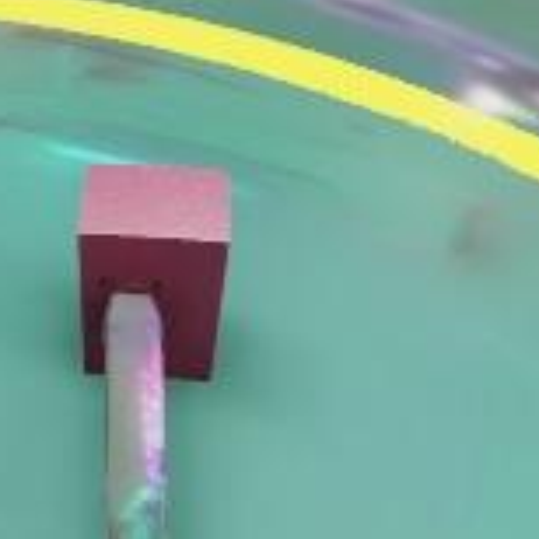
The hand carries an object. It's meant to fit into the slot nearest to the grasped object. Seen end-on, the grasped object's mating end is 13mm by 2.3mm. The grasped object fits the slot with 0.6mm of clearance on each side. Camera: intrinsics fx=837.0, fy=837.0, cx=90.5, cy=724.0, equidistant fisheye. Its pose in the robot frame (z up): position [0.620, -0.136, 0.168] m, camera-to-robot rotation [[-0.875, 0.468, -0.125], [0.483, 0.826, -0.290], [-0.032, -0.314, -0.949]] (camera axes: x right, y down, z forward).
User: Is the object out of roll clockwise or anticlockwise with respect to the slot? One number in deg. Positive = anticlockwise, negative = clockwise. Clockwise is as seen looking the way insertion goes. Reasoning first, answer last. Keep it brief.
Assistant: Across its leading end, its midline runs from [109, 294] to [154, 298]
Matched to the slot, that would run from [109, 296] to [154, 296]
So it's rolled about 7° clockwise
Final answer: -7

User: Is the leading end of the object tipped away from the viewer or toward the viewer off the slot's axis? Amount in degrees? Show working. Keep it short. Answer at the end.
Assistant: If it were straight, the object would be seen about 42° from end-on
It's seen about 47° from end-on
Its rear end leans 47 - 42 = 5° away from the viewer, so its leading end points toward the viewer
Final answer: toward, 5°

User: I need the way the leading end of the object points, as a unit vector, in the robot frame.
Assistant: [-0.49, -0.87, 0.08]

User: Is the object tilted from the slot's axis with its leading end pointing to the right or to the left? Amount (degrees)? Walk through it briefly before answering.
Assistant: Leading end at [131, 296]
50 mm back along its center line: [136, 475]
If it were straight, that would be at [117, 463]
The difference has a component of 19.6 px to the right
At about 4.97 px/mm, that's 19.6 / 4.97 = 3.9 mm
Its rear end leans asin(3.9 / 50) = 4° that way, so its leading end points to the left
Final answer: left, 4°

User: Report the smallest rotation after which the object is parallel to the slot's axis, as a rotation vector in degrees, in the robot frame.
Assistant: [4, -3, -4]

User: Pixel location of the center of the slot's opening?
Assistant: [129, 284]

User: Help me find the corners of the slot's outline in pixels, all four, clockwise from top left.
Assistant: [98, 277], [160, 280], [159, 291], [98, 288]

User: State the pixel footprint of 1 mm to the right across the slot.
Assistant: 4.3

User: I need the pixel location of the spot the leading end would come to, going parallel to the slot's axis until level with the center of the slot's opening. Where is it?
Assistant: [132, 290]
